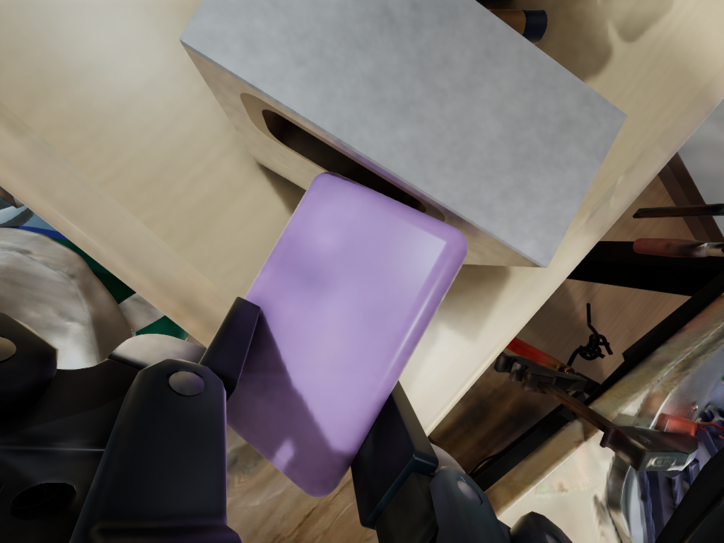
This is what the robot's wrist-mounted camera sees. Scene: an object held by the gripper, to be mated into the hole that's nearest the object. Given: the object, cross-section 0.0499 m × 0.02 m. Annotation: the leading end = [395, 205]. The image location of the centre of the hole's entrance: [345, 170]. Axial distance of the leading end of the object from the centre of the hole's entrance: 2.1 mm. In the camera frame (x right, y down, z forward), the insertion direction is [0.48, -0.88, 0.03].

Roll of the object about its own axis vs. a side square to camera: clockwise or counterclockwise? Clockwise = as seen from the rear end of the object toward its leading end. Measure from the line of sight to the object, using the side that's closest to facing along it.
counterclockwise
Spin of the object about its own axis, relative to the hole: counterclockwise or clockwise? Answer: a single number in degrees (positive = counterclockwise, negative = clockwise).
26
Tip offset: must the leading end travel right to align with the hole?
no
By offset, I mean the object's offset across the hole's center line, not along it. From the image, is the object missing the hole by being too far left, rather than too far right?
No
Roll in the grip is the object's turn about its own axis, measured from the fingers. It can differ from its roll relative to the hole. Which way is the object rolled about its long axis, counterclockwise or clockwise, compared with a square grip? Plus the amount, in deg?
counterclockwise, 34 degrees
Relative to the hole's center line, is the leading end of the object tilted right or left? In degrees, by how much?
right, 1 degree
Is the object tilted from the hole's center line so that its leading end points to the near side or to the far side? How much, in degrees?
0 degrees
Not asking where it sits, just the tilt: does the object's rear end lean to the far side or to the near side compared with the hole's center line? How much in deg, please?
0 degrees
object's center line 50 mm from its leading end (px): [311, 353]
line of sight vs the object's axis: 75 degrees
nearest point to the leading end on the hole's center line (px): [342, 176]
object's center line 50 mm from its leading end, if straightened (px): [313, 354]
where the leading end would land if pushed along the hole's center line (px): [398, 199]
